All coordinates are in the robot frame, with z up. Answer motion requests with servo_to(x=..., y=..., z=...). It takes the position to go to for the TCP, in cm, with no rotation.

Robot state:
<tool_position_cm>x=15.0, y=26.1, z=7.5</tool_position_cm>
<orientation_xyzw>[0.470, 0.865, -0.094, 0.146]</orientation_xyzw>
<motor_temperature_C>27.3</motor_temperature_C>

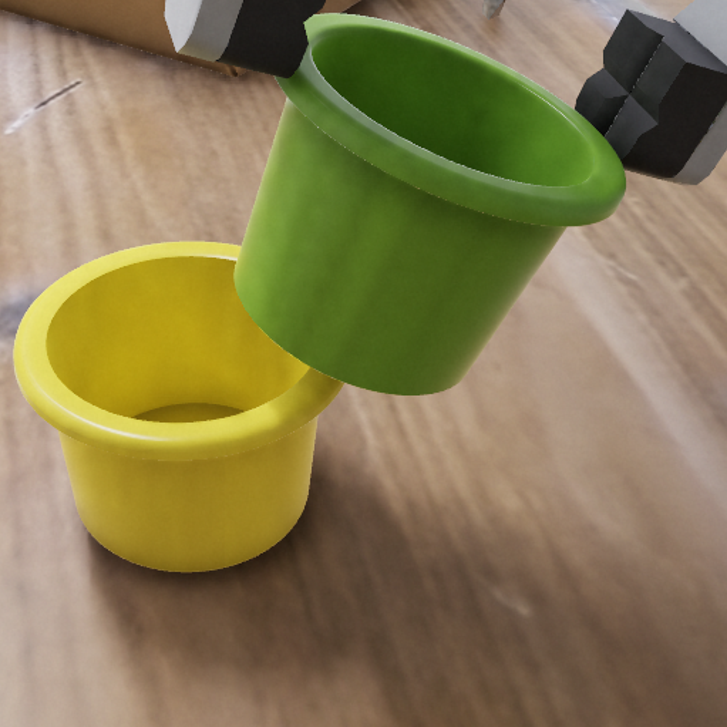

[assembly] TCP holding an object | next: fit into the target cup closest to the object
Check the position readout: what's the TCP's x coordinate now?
15.0
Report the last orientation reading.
[0.470, 0.865, -0.094, 0.146]
